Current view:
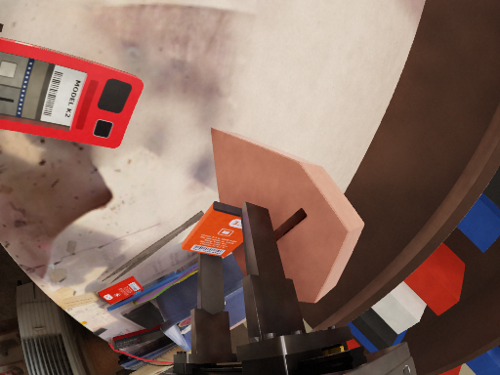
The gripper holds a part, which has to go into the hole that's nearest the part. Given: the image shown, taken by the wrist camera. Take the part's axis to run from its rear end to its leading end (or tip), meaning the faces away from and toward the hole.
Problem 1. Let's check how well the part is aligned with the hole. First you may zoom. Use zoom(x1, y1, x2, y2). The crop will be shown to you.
zoom(170, 150, 350, 330)
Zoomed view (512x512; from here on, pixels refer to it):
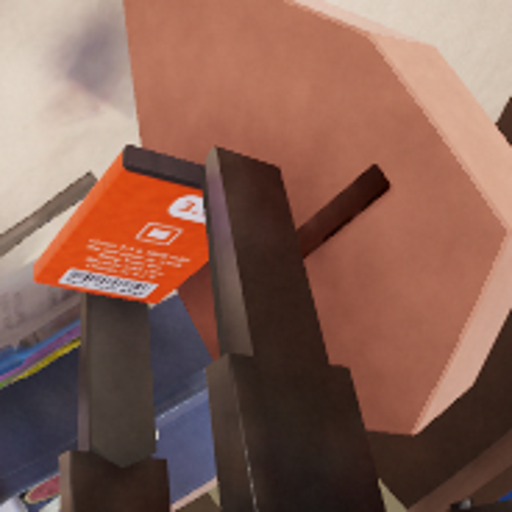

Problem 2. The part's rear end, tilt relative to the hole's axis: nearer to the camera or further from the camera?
Further

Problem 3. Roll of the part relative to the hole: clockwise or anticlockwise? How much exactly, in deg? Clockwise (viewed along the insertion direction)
3° clockwise

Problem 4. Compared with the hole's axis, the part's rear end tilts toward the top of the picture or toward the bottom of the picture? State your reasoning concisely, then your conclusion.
Leading end at (209, 250)
30 mm back along its center line: (89, 225)
If it were straight, that would be at (105, 271)
The difference has a component of 49.4 px toward the top of the picture
At about 4.81 px/mm, that's 49.4 / 4.81 = 10.3 mm
Its rear end leans asin(10.3 / 30) = 20° that way, so its leading end points toward the bottom of the picture
Final answer: Up

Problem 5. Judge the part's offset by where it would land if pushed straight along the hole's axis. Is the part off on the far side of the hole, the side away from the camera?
Yes

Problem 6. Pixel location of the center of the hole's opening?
(298, 245)

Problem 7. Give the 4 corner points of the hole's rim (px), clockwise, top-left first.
(222, 291), (375, 161), (392, 186), (234, 313)

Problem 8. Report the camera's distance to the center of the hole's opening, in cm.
14.4 cm

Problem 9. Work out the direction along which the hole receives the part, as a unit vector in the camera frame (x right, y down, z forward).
[0.67, 0.01, 0.74]

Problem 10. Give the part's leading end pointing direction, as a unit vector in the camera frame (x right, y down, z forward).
[0.83, 0.28, 0.49]

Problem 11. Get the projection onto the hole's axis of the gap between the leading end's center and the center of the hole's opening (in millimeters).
4.6

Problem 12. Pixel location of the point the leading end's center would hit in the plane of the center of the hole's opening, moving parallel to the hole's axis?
(222, 248)
